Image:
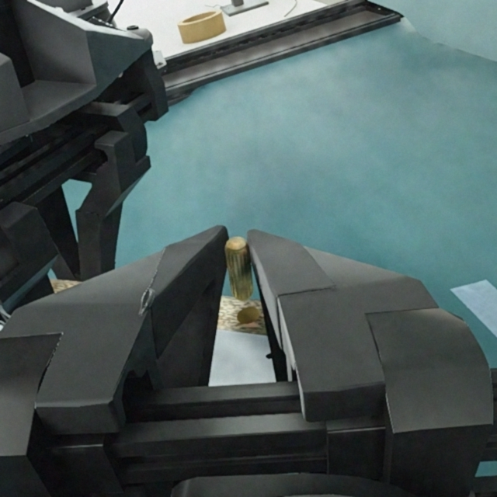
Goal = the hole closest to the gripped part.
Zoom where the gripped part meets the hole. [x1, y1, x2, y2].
[180, 210, 320, 350]
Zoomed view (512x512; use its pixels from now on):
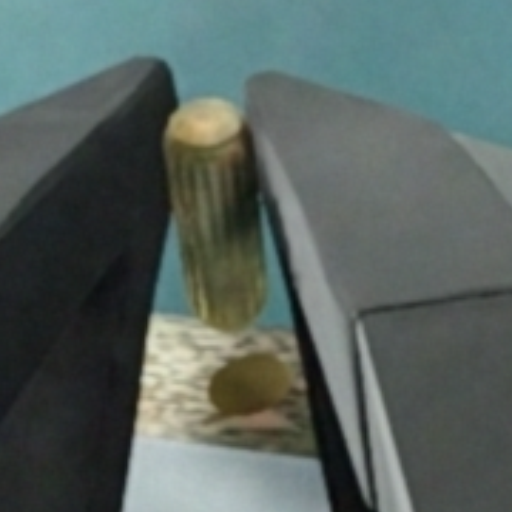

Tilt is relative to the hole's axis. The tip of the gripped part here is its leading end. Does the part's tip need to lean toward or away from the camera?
It needs to lean toward the camera.

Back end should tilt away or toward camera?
away

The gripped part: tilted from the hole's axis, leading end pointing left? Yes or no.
Yes

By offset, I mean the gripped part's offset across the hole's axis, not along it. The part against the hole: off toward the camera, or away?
away

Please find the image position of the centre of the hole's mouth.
(249, 385)

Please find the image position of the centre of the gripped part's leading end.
(230, 310)

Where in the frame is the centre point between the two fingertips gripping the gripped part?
(207, 109)

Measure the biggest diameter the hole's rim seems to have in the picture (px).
87 px

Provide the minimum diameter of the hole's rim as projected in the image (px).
59 px

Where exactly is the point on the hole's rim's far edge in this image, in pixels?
(239, 357)

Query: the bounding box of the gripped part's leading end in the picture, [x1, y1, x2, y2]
[192, 282, 267, 339]

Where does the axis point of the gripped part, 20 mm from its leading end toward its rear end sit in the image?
(210, 159)

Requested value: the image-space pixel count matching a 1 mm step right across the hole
10.8

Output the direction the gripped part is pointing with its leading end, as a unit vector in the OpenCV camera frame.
[0.08, 0.72, 0.68]

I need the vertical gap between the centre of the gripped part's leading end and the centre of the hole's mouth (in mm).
3.9 mm
